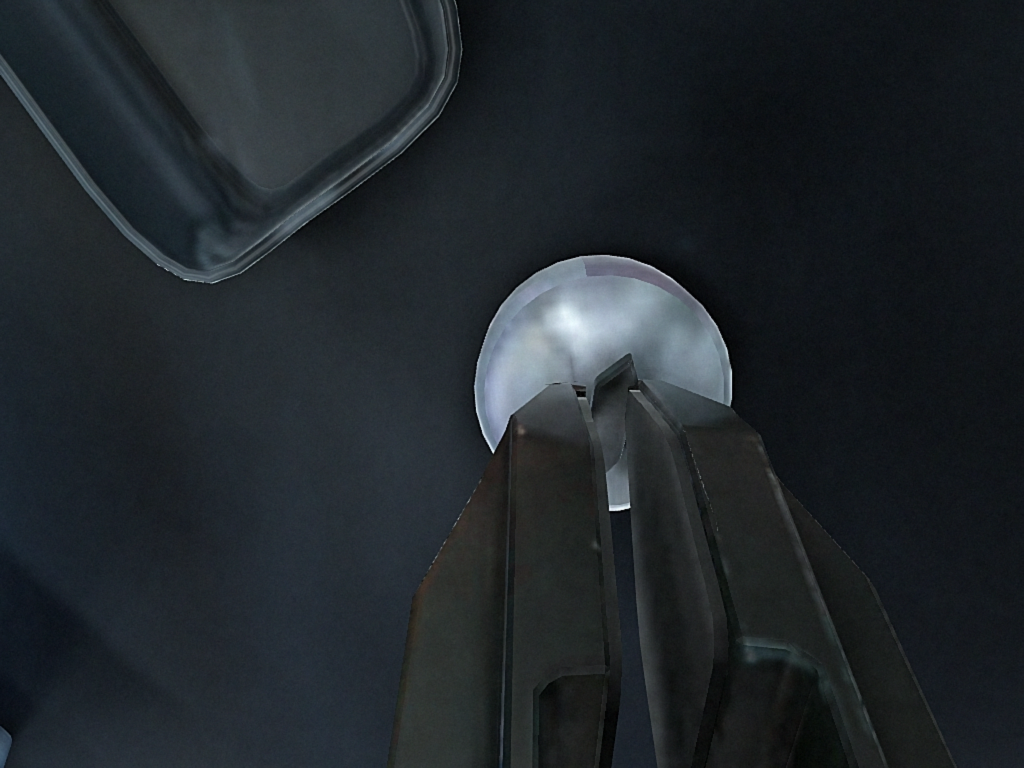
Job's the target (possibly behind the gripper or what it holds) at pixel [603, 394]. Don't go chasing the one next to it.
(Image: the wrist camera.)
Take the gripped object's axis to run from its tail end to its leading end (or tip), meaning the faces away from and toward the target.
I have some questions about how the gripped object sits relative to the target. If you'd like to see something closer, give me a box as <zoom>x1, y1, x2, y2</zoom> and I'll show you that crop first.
<zoom>350, 120, 860, 630</zoom>
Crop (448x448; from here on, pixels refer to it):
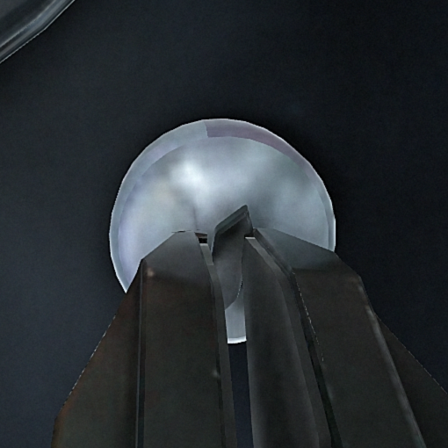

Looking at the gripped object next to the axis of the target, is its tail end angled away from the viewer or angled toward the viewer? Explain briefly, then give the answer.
If it were straight, the gripped object would be seen about 17° from end-on
It's seen about 34° from end-on
Its tail end leans 34 - 17 = 17° away from the viewer, so its leading end points toward the viewer
So: Away

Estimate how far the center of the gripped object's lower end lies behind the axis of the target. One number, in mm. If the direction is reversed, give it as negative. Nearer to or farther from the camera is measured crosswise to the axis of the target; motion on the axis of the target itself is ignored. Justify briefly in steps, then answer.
Leading end at (228, 258), target at (222, 241)
Gap along the axis ≈ 7.8 mm
Pushed straight on, it lands at (224, 244)
Its miss has a component of 3.4 px away from the viewer
Scale that way ≈ 6.0 px/mm
Offset = 3.4 / 6.0 = 0.6 mm
So: +0.6

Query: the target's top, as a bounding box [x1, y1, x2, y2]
[112, 130, 334, 344]

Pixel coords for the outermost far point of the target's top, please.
(251, 341)

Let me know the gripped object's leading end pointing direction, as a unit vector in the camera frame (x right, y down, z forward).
[0.02, -0.52, 0.85]

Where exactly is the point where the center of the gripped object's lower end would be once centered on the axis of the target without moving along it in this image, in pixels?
(226, 255)
